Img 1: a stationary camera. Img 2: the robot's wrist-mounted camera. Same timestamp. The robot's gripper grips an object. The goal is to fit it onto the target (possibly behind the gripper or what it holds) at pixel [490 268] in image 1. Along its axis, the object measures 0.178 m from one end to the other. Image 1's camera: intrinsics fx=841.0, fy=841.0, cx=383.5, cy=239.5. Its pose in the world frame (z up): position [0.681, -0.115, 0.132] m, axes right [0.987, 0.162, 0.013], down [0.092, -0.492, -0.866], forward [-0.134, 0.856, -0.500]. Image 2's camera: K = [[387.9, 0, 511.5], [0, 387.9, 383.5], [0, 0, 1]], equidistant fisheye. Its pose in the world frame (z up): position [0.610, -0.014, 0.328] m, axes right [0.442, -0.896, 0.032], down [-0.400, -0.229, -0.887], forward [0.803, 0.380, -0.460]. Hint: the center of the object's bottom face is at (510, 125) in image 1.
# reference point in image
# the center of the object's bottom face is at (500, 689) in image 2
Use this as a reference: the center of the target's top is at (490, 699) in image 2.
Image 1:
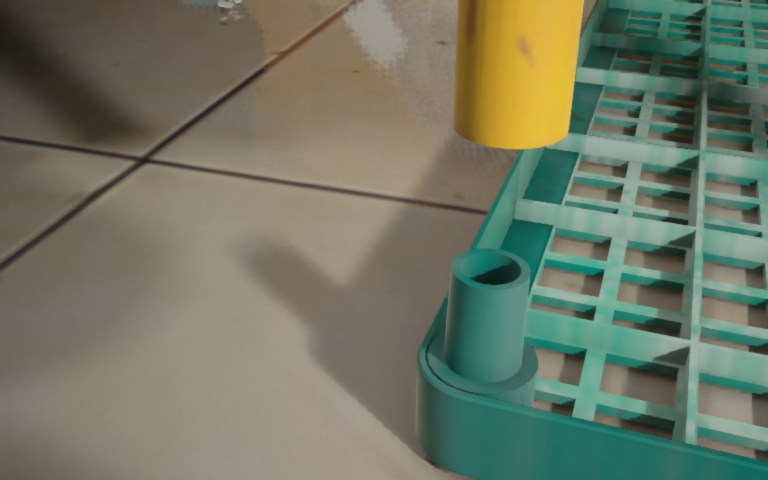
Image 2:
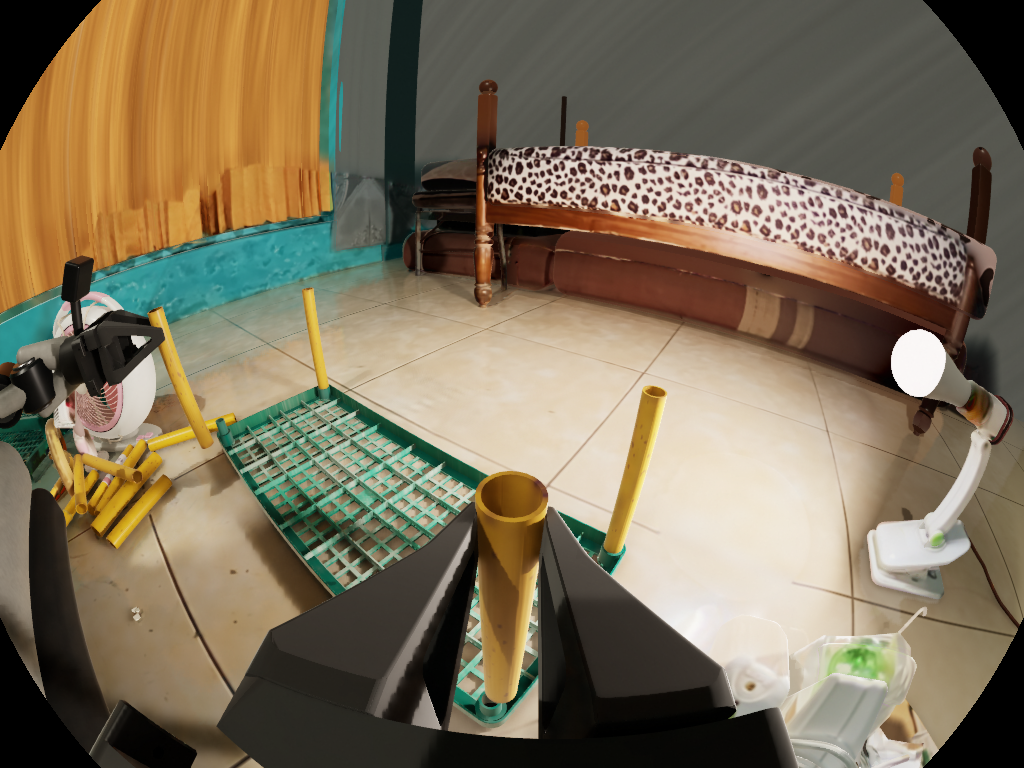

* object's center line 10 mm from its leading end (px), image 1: (514, 68)
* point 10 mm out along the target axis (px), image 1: (494, 223)
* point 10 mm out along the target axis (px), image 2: (490, 695)
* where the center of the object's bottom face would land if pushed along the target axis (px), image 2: (500, 702)
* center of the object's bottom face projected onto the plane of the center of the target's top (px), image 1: (494, 288)
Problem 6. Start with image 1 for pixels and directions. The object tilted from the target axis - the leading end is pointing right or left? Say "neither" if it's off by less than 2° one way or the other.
neither
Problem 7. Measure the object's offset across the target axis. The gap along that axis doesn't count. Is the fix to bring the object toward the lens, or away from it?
Away from the lens, 7.1 mm.
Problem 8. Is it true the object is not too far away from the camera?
Yes
